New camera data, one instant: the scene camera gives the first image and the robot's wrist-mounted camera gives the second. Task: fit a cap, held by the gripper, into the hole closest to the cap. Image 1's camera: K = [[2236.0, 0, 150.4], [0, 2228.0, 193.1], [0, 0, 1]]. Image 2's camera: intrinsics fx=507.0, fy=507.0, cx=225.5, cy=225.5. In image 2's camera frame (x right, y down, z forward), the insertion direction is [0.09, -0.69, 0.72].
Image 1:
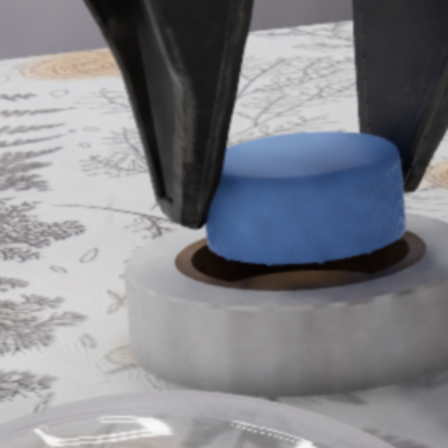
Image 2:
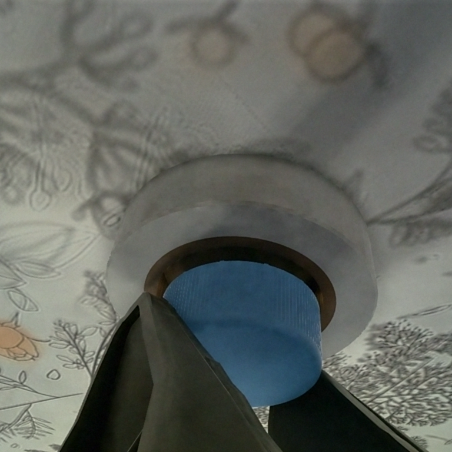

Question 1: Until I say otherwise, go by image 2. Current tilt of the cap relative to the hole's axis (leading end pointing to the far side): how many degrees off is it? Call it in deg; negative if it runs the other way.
-1.0

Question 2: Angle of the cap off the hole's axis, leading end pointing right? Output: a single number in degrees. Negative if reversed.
-1.1

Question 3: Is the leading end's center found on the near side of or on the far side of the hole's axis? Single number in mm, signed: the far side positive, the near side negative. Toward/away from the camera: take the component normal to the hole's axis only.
-2.0

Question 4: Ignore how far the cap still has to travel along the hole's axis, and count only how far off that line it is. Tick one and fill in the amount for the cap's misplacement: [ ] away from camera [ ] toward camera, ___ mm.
Toward camera, 2.0 mm
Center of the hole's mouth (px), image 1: [299, 253]
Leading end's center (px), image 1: [306, 236]
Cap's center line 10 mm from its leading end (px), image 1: [301, 177]
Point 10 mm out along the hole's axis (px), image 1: [296, 194]
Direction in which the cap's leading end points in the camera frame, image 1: [0.10, 0.96, 0.25]
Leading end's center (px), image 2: [240, 310]
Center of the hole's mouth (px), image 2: [238, 303]
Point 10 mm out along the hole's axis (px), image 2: [235, 343]
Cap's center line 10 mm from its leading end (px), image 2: [237, 353]
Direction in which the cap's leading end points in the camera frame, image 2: [0.07, -0.71, 0.70]
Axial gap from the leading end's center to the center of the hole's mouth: 3.3 mm
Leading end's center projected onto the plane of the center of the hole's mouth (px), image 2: [241, 298]
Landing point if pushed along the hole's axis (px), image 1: [307, 255]
